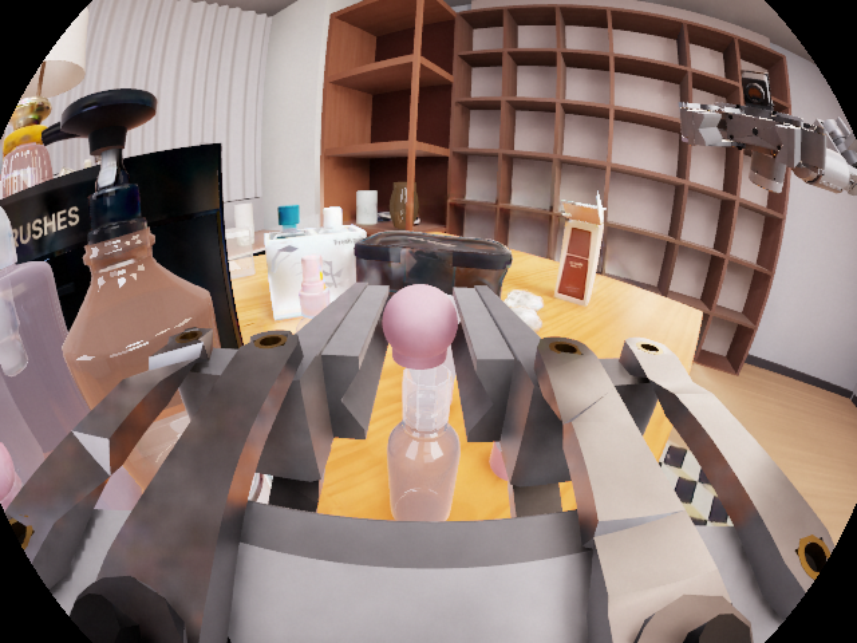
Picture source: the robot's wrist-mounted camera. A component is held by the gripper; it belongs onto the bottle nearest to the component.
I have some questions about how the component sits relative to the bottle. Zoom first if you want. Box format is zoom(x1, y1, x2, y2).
zoom(330, 230, 510, 410)
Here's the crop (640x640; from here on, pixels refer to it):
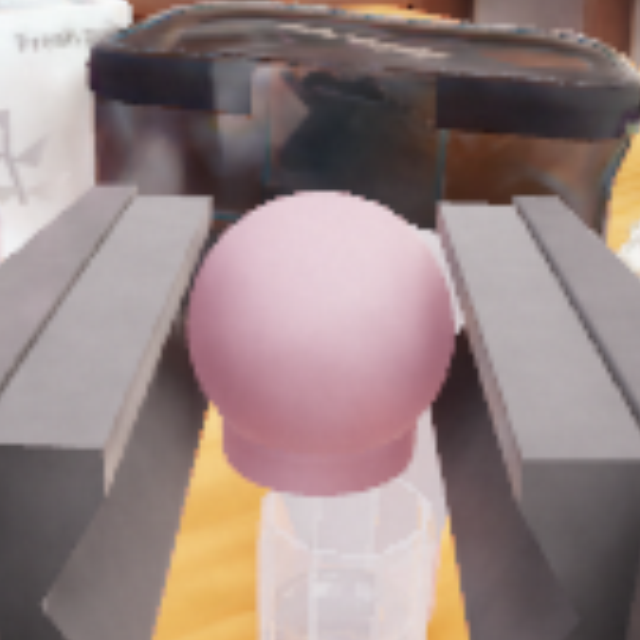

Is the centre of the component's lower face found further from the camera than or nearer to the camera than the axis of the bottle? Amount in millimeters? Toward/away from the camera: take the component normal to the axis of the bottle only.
1.5 mm further

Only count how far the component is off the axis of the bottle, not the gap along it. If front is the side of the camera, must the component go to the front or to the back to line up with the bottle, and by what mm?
To the front, 1.5 mm.

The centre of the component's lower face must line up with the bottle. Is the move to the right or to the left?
Right

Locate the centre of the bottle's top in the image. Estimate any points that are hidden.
(347, 508)

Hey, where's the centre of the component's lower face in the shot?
(318, 447)

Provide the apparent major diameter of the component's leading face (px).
193

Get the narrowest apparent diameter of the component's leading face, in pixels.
96

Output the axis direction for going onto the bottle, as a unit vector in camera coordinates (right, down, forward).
[-0.04, 0.91, 0.42]

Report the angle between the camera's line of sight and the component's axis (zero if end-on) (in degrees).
60

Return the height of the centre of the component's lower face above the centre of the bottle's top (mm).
6.2

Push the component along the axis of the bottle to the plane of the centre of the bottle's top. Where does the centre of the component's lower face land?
(316, 498)

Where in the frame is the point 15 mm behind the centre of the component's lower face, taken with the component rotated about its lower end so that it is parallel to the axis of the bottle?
(323, 309)
